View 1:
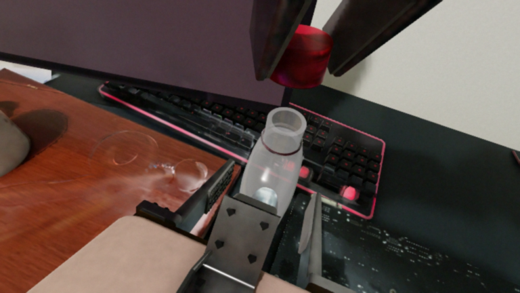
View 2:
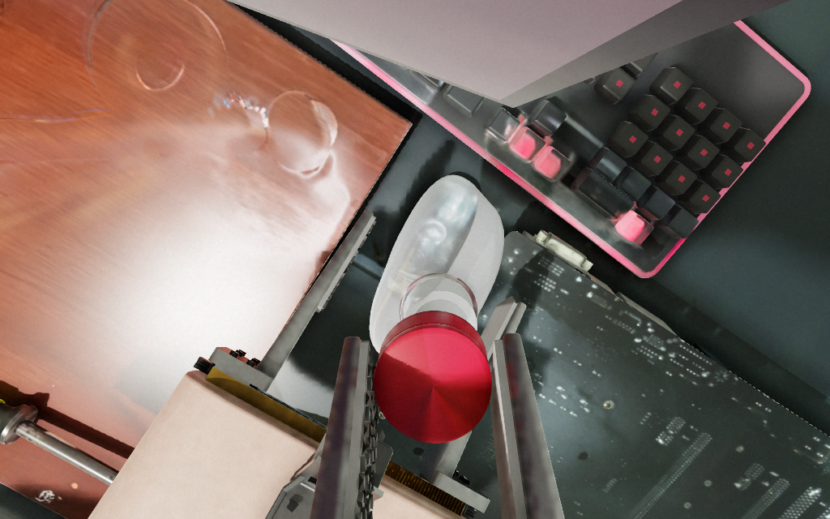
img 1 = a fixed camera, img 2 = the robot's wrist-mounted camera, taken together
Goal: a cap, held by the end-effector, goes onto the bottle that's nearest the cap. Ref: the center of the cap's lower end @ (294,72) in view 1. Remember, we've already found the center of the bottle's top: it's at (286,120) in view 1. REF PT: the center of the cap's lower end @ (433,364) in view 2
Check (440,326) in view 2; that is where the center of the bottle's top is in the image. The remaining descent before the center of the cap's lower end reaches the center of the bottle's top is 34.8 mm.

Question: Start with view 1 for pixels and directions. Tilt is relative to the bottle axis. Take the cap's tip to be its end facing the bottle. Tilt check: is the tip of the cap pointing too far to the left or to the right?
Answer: right
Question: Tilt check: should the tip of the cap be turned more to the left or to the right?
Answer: left
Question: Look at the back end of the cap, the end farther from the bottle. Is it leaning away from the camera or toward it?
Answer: Away
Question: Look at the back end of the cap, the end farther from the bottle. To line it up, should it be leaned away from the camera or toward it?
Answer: Toward it
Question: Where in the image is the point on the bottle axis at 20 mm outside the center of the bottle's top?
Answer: (294,95)
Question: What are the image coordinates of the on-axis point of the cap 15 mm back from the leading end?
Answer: (300,42)
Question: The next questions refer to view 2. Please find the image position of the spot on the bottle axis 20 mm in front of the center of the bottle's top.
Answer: (442,347)
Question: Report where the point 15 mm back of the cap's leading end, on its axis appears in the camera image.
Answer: (433,382)
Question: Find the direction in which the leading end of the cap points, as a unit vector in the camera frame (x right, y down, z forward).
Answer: [0.04, -0.13, 0.99]
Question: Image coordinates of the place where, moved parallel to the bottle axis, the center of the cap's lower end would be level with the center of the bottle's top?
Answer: (431,324)
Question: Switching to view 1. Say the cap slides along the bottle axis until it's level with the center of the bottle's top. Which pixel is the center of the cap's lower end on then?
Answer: (282,120)
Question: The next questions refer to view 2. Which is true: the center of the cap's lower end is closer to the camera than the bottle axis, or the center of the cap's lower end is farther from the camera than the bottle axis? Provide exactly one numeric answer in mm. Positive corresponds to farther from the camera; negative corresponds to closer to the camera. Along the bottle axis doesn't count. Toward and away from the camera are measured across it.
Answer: -1
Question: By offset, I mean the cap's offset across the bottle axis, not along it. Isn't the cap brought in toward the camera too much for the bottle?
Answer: Yes
